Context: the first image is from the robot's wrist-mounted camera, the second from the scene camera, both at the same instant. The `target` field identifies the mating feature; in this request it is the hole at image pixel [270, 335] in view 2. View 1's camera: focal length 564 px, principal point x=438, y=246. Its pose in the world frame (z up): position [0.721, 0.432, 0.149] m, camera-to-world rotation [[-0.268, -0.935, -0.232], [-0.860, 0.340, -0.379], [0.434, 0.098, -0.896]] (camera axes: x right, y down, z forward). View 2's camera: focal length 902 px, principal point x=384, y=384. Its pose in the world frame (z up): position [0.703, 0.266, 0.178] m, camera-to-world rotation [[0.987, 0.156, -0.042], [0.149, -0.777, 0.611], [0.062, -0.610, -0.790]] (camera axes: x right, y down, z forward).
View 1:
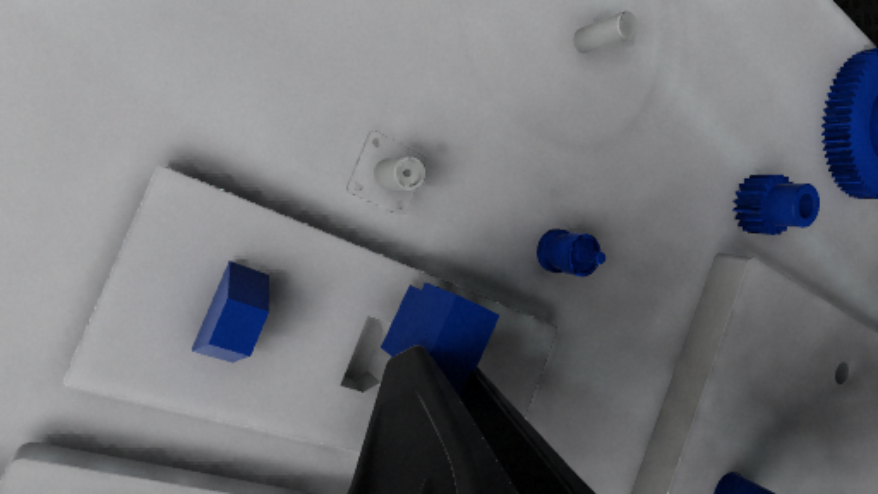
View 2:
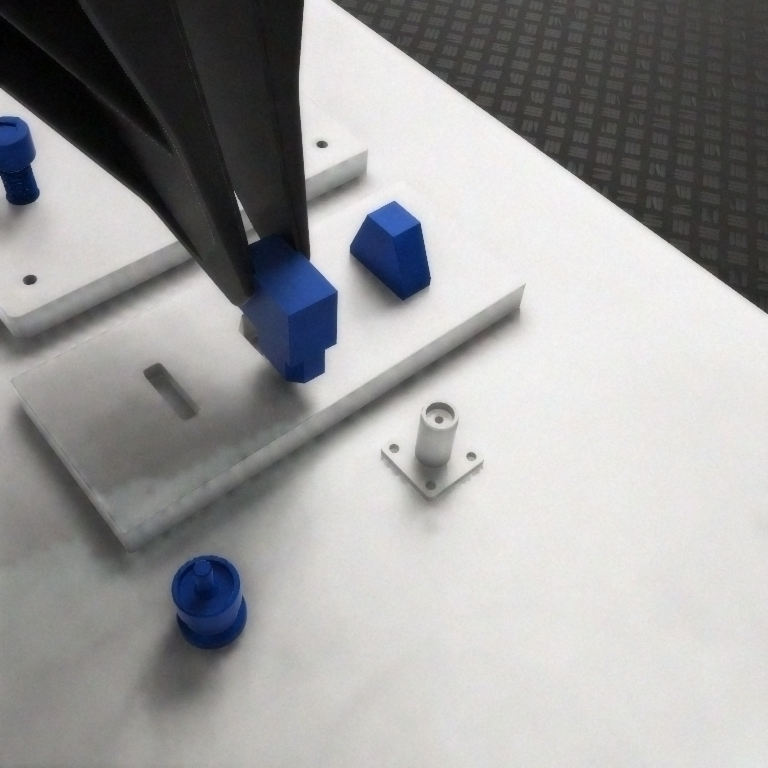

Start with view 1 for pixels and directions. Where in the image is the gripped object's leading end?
x=409, y=322

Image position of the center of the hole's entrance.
x=372, y=356

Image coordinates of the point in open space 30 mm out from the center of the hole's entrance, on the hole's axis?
x=419, y=395

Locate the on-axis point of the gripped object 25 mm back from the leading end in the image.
x=454, y=348

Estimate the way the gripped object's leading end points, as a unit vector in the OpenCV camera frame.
[-0.43, -0.11, 0.90]

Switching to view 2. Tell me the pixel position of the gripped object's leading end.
x=288, y=356

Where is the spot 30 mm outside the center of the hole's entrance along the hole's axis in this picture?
x=264, y=242

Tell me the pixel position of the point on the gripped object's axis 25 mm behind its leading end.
x=284, y=277

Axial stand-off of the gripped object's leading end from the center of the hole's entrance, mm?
6.0 mm

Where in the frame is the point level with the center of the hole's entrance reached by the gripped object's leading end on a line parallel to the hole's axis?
x=288, y=372

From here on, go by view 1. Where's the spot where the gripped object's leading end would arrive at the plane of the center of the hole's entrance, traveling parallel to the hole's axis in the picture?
x=400, y=317

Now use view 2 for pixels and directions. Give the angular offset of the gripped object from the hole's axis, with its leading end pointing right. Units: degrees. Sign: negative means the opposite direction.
0.4

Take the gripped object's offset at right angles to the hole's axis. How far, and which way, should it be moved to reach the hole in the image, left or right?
3.9 mm left

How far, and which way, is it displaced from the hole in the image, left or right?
3.9 mm right

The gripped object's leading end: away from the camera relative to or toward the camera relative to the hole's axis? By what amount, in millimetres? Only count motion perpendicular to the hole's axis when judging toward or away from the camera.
Toward, 11.5 mm

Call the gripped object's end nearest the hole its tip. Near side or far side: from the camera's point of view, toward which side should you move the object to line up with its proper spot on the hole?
Far side

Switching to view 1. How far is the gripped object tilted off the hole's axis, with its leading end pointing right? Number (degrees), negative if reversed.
0.0
